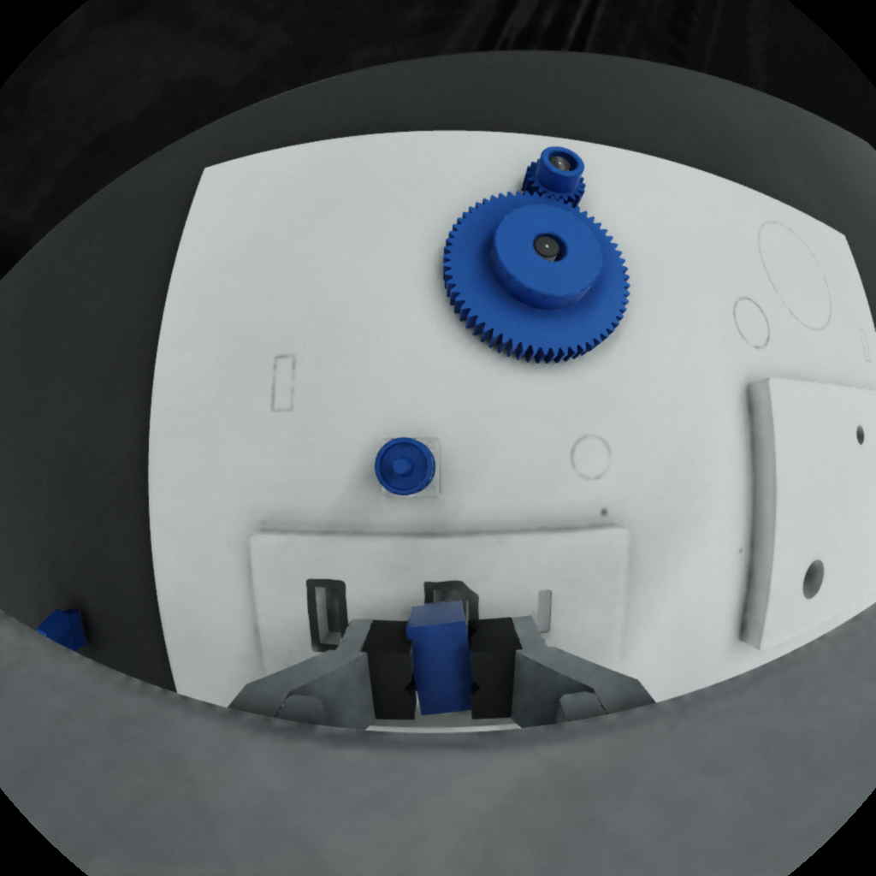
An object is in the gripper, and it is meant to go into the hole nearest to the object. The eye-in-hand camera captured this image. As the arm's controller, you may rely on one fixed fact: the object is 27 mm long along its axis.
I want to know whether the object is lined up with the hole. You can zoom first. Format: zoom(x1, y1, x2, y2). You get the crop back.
zoom(340, 550, 520, 730)
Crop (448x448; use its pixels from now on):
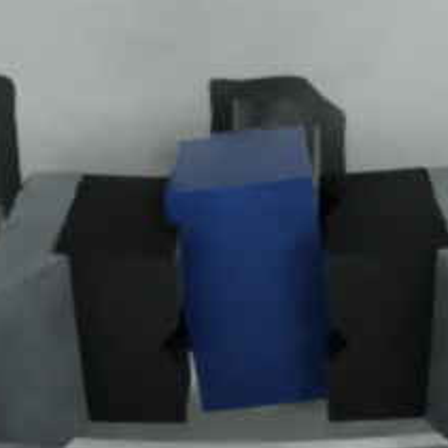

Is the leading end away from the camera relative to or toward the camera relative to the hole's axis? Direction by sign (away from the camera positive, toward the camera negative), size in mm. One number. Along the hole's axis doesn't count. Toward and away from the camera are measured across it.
-0.2

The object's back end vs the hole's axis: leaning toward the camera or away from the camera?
Toward

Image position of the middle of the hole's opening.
[277, 173]

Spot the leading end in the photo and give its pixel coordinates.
[256, 201]

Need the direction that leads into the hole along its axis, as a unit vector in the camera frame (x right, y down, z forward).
[0.01, 0.09, 1.00]

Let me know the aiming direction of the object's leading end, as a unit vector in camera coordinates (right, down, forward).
[0.02, 0.17, 0.99]

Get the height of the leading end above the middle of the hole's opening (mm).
8.6 mm

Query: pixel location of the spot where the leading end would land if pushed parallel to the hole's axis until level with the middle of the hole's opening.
[256, 172]

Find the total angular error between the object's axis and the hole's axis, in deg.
5 degrees
